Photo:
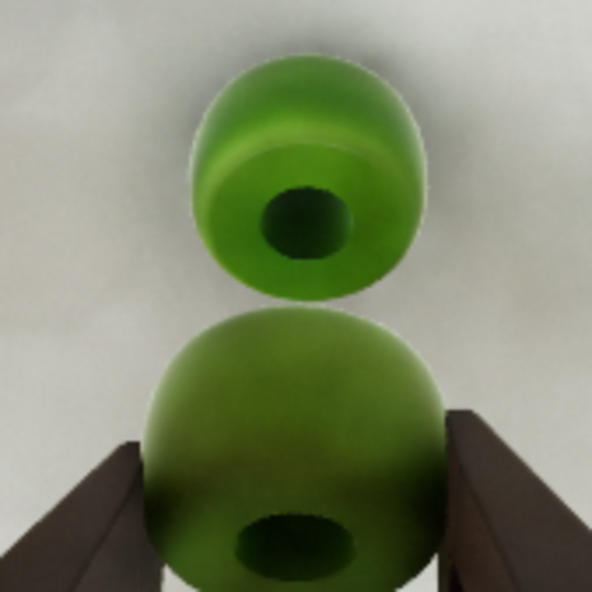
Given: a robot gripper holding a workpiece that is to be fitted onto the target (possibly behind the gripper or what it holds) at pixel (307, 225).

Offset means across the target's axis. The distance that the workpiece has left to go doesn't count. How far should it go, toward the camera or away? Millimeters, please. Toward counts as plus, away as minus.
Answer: -4.4 mm
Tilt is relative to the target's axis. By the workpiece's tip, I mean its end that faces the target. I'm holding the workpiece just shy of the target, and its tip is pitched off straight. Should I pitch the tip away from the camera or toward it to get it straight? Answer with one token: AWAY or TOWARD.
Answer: AWAY
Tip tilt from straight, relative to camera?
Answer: 5° toward the camera.
